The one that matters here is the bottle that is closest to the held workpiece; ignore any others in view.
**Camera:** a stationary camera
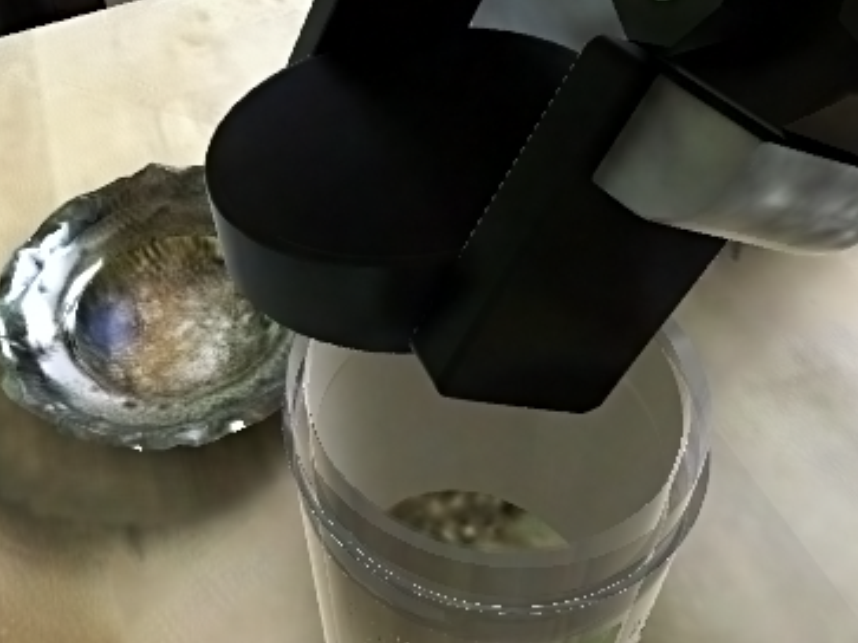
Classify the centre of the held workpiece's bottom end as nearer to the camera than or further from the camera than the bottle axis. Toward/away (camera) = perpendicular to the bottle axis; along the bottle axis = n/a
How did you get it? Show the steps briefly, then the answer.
Leading end at (414, 209), bottle at (486, 374)
Gap along the axis ≈ 5.3 mm
Pushed straight on, it lands at (414, 237)
Its miss has a component of 132.2 px further from the camera
Scale that way ≈ 6.21 px/mm
Offset = 132.2 / 6.21 = 21.3 mm
Final answer: further
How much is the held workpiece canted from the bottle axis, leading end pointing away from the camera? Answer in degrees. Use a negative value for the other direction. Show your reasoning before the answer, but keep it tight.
Leading end at (414, 209)
10 mm back along its center line: (407, 145)
If it were straight, that would be at (414, 149)
The difference has a component of 5.1 px further from the camera
At about 5.39 px/mm, that's 5.1 / 5.39 = 0.9 mm
Its rear end leans asin(0.9 / 10) = 5° that way, so its leading end points nearer to the camera
Final answer: -5
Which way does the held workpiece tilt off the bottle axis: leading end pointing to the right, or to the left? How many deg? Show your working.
Leading end at (414, 209)
10 mm back along its center line: (407, 145)
If it were straight, that would be at (414, 149)
The difference has a component of 7.1 px to the left
At about 8.48 px/mm, that's 7.1 / 8.48 = 0.8 mm
Its rear end leans asin(0.8 / 10) = 5° that way, so its leading end points to the right
Final answer: 5 deg right
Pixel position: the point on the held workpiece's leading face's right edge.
(633, 200)
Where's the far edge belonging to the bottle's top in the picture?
(485, 230)
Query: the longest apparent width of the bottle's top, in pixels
430
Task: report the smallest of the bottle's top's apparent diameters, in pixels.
330
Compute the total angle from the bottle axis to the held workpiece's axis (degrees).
7
